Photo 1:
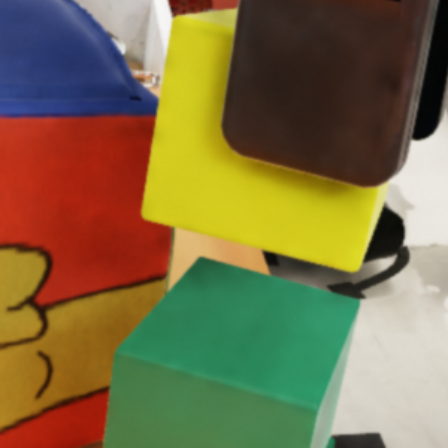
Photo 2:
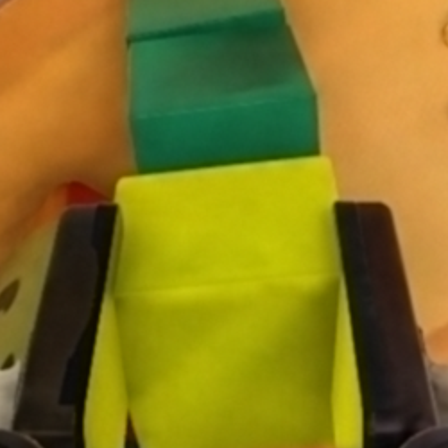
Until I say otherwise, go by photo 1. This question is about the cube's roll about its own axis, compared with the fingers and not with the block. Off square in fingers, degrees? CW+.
-6°

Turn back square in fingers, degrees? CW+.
+6°

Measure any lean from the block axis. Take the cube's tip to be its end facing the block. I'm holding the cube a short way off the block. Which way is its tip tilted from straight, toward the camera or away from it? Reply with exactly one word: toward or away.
toward

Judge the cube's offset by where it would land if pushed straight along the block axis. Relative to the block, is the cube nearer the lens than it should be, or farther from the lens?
Farther

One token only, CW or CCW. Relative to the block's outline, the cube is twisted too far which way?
CCW

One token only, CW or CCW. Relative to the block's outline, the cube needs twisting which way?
CW

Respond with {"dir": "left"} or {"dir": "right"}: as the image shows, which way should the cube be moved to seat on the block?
{"dir": "left"}

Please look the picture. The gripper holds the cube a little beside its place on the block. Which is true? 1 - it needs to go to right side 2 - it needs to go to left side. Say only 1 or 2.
2
